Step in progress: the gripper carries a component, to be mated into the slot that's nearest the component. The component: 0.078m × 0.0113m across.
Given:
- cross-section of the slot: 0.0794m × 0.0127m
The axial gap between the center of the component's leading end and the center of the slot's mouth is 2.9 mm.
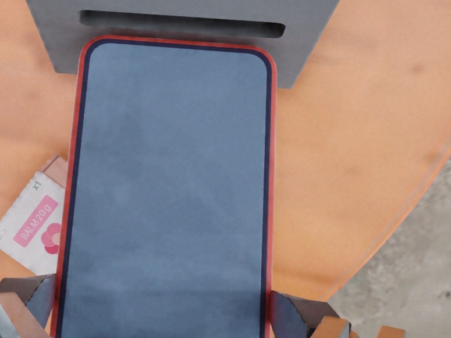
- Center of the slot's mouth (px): (181, 24)
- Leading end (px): (179, 44)
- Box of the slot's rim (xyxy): [76, 9, 287, 38]
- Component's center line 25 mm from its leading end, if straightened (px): (175, 102)
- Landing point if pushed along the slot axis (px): (180, 37)
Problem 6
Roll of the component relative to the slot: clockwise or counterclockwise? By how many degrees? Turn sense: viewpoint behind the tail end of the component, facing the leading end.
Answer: 1 degree clockwise
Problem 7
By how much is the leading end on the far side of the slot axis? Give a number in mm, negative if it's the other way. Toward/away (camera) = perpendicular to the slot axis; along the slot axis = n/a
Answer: 11.1
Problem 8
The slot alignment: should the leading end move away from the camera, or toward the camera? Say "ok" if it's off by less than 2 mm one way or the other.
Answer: Toward
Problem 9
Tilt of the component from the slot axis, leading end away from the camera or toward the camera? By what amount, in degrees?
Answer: 1 degree away
